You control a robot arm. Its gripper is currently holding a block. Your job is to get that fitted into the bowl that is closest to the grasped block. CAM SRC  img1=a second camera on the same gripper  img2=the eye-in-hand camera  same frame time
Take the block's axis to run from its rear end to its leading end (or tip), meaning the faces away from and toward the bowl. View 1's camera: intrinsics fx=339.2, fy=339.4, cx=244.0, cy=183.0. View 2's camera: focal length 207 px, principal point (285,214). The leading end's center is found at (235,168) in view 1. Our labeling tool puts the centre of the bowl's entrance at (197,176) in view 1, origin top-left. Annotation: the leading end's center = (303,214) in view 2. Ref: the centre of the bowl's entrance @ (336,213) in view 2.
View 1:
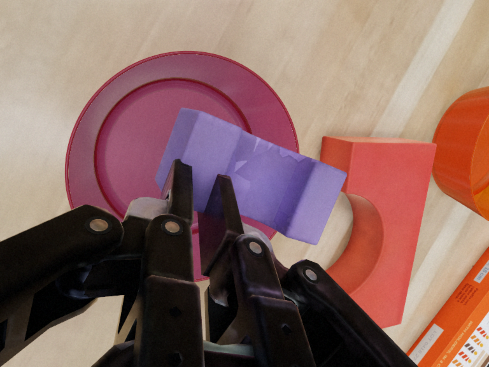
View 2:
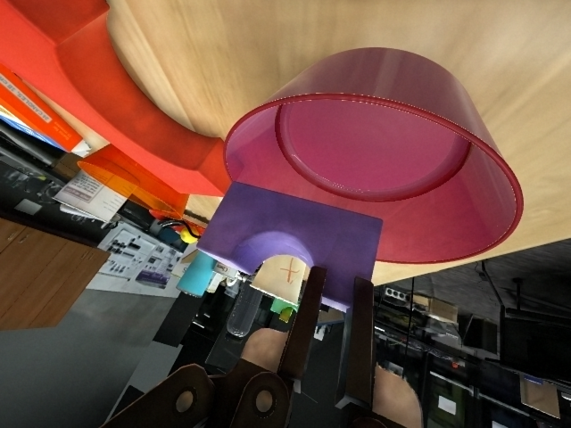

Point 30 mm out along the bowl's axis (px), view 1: (214,192)
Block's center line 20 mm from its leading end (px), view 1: (249,177)
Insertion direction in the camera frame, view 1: [-0.37, -0.25, 0.90]
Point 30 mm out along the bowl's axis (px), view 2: (317,272)
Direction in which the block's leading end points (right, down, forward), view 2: [0.35, -0.85, 0.38]
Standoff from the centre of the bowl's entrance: 1 mm
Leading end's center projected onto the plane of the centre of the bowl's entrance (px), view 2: (303,213)
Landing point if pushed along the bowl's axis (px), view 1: (234,168)
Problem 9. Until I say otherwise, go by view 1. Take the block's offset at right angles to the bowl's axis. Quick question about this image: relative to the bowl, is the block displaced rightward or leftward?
It's displaced rightward.
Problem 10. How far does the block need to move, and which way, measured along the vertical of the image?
3 mm toward the bottom
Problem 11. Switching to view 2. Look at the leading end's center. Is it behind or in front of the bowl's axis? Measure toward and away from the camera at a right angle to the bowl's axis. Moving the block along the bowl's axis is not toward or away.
Behind
